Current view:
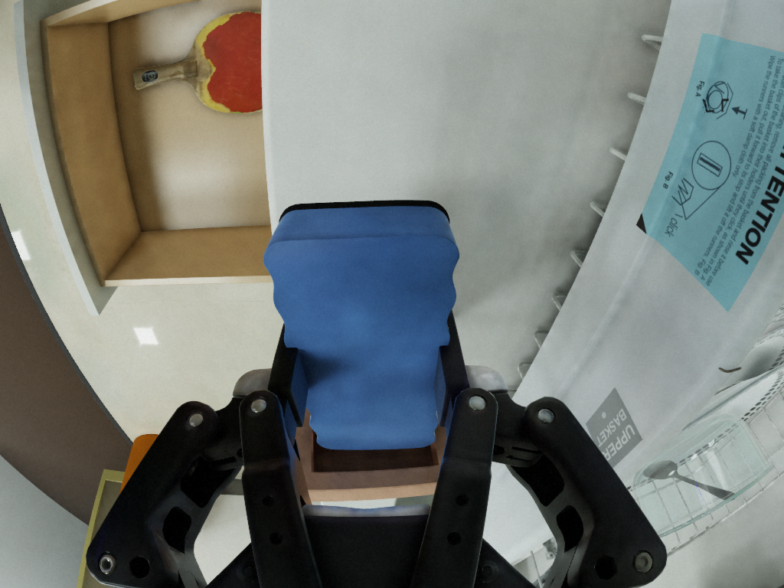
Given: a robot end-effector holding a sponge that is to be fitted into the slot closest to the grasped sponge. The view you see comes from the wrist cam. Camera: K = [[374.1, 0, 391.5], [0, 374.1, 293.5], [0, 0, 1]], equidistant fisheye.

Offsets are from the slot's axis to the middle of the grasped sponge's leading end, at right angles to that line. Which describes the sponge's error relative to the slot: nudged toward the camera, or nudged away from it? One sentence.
It's nudged away from the camera.

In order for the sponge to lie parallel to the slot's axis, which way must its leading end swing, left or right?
Left

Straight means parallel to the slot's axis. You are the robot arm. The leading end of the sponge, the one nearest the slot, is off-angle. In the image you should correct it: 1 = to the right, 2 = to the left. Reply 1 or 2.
2

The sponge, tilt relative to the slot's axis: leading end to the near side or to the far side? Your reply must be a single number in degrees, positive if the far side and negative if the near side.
0

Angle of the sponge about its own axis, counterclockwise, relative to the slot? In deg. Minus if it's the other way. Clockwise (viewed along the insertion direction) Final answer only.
-5

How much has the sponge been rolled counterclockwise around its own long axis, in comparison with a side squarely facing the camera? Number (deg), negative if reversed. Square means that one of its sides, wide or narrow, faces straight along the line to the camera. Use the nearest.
-4
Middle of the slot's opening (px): x=373, y=445
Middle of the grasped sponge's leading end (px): x=377, y=430
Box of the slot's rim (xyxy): [310, 417, 440, 472]
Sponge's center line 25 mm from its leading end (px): x=374, y=399
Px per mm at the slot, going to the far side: 1.9
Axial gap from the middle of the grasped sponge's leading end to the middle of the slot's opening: 2.2 mm
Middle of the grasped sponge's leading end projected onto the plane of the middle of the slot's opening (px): x=377, y=432
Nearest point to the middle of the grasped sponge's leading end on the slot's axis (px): x=373, y=442
